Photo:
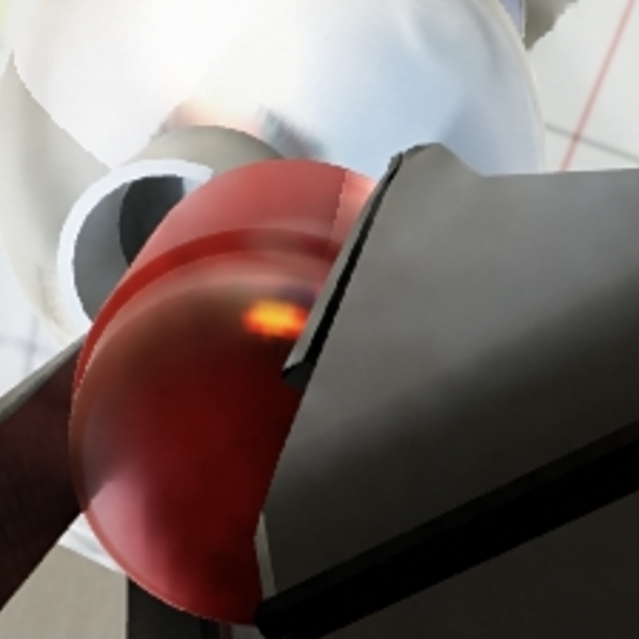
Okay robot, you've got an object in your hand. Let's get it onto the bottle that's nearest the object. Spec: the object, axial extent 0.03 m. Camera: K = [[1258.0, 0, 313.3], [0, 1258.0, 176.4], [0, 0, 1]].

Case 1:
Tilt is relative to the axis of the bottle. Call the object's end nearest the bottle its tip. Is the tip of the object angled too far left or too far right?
Too far left
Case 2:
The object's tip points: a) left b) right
a
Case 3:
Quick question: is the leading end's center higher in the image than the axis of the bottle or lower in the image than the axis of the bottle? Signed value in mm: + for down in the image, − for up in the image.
1
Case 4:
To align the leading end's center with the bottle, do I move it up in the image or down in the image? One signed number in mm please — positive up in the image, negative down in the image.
1
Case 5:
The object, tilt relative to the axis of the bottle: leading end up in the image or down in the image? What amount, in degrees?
up, 1.3 deg
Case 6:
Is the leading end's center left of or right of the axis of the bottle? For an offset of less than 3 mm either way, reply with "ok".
right
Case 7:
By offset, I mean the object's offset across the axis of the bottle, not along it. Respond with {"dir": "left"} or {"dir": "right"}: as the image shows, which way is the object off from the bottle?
{"dir": "right"}
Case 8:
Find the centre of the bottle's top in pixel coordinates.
(170, 273)
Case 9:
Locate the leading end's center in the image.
(297, 308)
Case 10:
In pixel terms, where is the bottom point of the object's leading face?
(297, 453)
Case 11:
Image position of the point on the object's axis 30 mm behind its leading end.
(251, 472)
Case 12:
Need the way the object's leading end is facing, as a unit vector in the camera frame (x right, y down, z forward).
[0.09, -0.26, 0.96]
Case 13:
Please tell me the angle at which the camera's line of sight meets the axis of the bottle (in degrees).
24.2 deg
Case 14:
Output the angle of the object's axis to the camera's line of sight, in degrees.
21.6 deg
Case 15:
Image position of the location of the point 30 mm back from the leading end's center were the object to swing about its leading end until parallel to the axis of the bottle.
(213, 460)
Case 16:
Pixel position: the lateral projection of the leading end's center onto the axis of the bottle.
(150, 294)
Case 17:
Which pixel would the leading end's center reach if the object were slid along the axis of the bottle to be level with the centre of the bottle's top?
(309, 286)
